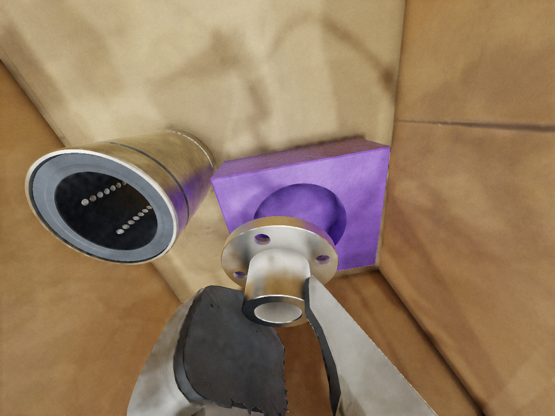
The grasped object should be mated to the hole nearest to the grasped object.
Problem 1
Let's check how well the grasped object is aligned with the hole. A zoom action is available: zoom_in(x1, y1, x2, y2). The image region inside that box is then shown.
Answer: zoom_in(200, 170, 420, 390)
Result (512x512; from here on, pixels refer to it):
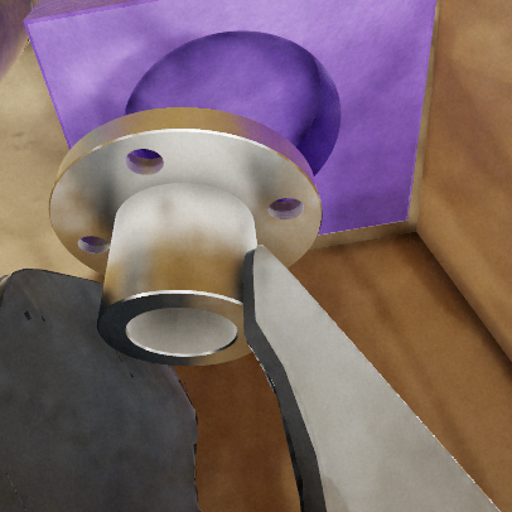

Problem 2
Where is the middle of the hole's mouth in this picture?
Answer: (232, 134)

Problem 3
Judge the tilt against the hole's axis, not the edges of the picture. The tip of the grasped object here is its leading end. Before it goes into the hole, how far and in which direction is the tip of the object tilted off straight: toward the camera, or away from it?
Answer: 9° toward the camera

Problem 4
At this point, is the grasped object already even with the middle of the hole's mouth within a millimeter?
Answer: No

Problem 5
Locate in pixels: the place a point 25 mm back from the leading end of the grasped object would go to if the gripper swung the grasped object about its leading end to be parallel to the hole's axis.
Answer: (195, 312)

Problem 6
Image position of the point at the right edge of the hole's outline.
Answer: (341, 113)

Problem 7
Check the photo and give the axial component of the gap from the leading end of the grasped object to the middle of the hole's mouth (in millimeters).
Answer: 26 mm

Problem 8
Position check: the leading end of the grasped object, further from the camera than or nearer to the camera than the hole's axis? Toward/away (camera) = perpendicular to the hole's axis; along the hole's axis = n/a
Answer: Nearer

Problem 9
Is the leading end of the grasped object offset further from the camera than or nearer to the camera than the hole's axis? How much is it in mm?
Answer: Nearer, 3 mm

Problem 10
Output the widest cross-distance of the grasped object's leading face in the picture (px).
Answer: 259 px

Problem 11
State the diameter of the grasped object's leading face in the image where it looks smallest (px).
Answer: 163 px

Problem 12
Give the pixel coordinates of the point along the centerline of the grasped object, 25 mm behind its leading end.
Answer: (182, 326)

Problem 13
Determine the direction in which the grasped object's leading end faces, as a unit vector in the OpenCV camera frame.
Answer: [0.03, -0.61, 0.79]

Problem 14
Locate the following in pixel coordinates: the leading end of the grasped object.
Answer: (184, 203)

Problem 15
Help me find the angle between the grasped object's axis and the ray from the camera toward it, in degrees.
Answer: 53 deg

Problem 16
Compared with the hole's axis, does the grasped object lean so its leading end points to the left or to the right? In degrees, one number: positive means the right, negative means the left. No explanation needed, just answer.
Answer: +7

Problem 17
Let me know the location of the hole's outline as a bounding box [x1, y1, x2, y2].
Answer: [122, 31, 340, 215]
